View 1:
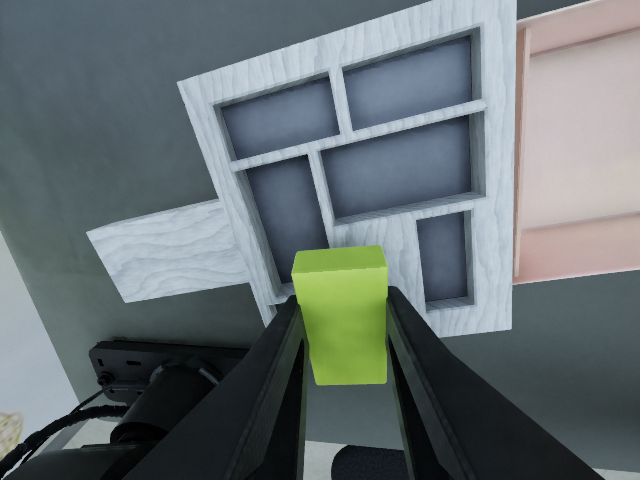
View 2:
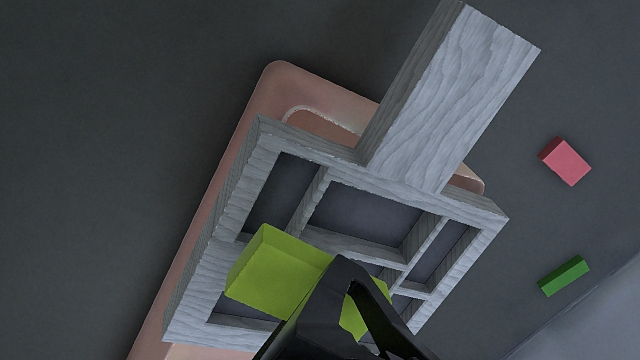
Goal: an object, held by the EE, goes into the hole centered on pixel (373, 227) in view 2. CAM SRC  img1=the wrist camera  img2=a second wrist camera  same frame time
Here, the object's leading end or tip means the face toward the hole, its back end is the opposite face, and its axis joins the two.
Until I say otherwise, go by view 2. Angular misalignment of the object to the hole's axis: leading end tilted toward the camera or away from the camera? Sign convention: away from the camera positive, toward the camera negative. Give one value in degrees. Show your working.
Leading end at (308,277)
10 mm back along its center line: (309,295)
If it were straight, that would be at (314,296)
The difference has a component of 2.3 px toward the camera
At about 1.78 px/mm, that's 2.3 / 1.78 = 1.3 mm
Its back end leans asin(1.3 / 10) = 7° that way, so its leading end points away from the camera
Final answer: 7

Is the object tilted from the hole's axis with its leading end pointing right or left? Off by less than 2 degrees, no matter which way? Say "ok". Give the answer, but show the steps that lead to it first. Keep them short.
Leading end at (308,277)
10 mm back along its center line: (309,295)
If it were straight, that would be at (314,296)
The difference has a component of 3.3 px left
At about 2.62 px/mm, that's 3.3 / 2.62 = 1.3 mm
Its back end leans asin(1.3 / 10) = 7° that way, so its leading end points right
Final answer: right

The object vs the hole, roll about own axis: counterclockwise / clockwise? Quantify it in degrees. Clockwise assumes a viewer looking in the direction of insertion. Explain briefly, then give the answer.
Across its leading end, its midline runs from (244,247) to (366,304)
Matched to the hole, that would run from (240,253) to (370,299)
So it's rolled about 7° clockwise
Final answer: clockwise, 7 degrees
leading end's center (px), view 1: (344,309)
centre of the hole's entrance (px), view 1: (289,233)
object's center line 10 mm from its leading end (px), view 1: (345,330)
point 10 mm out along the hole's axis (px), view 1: (284,241)
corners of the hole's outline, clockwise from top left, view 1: (232,171), (308,152), (339,288), (273,298)
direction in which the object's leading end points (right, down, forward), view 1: [0.05, -0.51, 0.86]
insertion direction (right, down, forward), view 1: [0.09, -0.35, 0.93]
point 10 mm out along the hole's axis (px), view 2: (381,242)
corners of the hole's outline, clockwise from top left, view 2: (332,179), (445,217), (407,267), (297,239)
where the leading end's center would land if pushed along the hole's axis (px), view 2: (298,245)
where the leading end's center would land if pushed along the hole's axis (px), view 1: (344,283)
